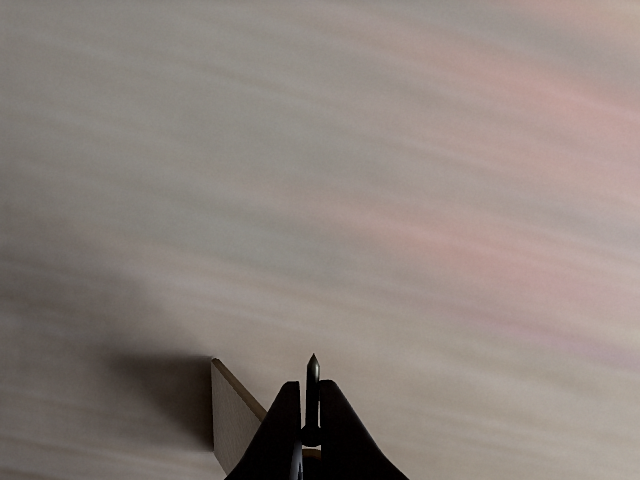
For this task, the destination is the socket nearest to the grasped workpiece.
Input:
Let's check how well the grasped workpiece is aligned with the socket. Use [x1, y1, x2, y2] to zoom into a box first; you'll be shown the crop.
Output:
[210, 290, 400, 480]
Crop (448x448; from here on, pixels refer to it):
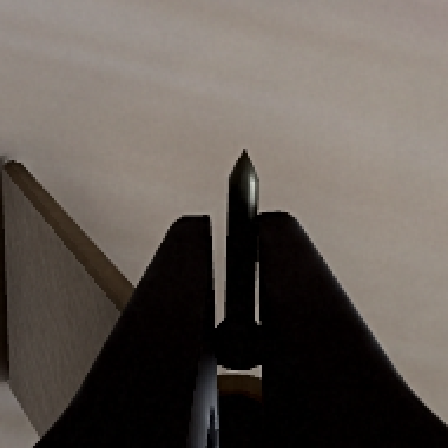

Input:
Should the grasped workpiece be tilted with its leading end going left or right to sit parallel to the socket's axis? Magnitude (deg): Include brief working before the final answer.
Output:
Leading end at (238, 350)
20 mm back along its center line: (244, 148)
If it were straight, that would be at (242, 150)
The difference has a component of 2.0 px right
At about 11.47 px/mm, that's 2.0 / 11.47 = 0.2 mm
Its rear end leans asin(0.2 / 20) = 1° that way, so its leading end points left
Final answer: Right, 1 deg

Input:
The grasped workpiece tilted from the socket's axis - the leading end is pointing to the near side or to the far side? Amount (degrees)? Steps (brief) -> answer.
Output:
Leading end at (238, 350)
20 mm back along its center line: (244, 148)
If it were straight, that would be at (242, 150)
The difference has a component of 2.7 px to the far side
At about 5.41 px/mm, that's 2.7 / 5.41 = 0.5 mm
Its rear end leans asin(0.5 / 20) = 1° that way, so its leading end points to the near side
Final answer: Near side, 1 deg

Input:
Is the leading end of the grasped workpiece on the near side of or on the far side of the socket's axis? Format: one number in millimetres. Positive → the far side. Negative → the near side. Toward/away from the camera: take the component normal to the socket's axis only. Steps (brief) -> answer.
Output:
Leading end at (238, 350), socket at (233, 418)
Gap along the axis ≈ 5.8 mm
Pushed straight in, it lands at (237, 404)
Its miss has a component of 14.4 px to the far side
Scale that way ≈ 7.47 px/mm
Offset = 14.4 / 7.47 = 1.9 mm
Final answer: +1.9

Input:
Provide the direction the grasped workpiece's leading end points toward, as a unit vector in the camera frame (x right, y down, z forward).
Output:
[-0.03, 0.97, 0.23]

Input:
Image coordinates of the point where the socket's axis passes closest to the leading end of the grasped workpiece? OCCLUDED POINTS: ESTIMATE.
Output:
(234, 363)

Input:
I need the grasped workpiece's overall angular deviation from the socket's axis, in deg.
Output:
2 deg
